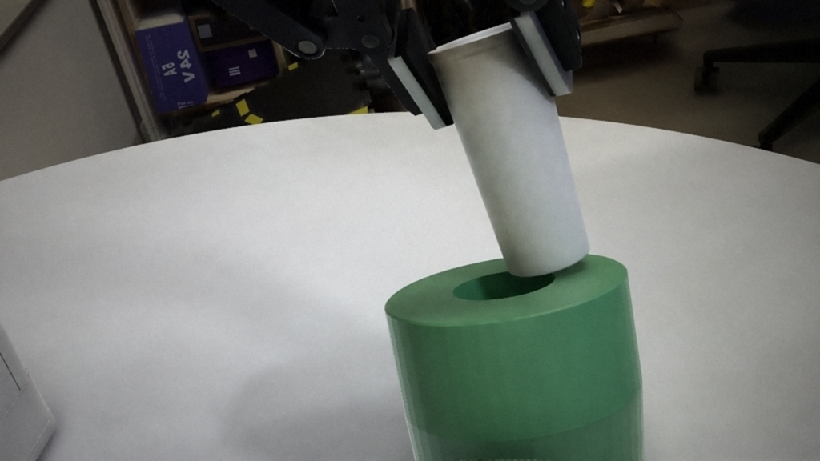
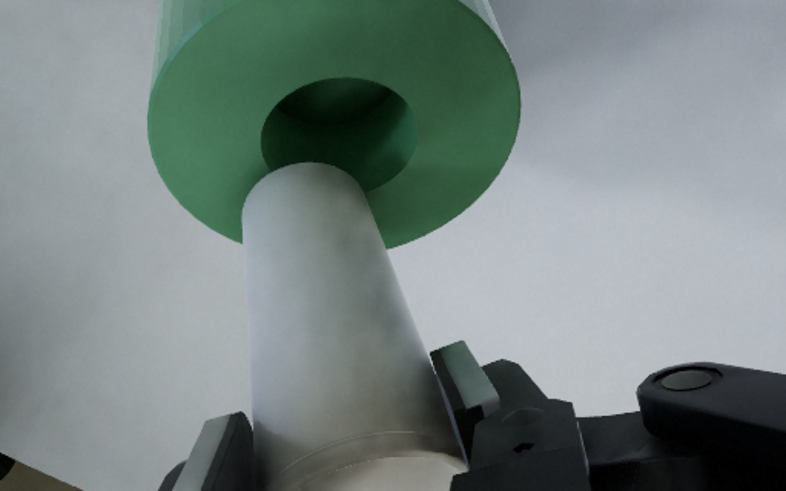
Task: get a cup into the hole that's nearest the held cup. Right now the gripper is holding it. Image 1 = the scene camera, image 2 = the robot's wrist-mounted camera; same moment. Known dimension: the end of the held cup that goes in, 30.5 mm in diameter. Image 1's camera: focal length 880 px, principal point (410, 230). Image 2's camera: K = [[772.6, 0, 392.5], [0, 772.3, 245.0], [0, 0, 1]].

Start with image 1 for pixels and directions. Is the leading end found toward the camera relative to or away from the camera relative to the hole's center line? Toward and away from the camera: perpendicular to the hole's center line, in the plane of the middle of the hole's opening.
Away
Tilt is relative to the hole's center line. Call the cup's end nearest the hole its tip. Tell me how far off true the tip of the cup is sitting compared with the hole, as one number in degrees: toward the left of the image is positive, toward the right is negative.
-7.7°
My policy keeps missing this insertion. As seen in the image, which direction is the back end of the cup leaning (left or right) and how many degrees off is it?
Left, 7.7 degrees
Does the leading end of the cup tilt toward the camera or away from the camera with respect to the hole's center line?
Away
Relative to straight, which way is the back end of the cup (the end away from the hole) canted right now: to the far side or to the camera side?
Camera side
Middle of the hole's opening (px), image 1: (503, 284)
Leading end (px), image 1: (549, 259)
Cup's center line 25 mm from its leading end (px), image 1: (528, 190)
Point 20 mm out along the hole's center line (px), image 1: (493, 225)
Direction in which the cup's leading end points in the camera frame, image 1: [0.32, 0.92, 0.25]
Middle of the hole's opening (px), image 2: (340, 141)
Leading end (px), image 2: (304, 212)
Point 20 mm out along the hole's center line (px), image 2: (350, 209)
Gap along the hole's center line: 3.2 mm
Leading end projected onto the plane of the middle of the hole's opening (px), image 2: (303, 202)
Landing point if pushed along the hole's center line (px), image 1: (550, 268)
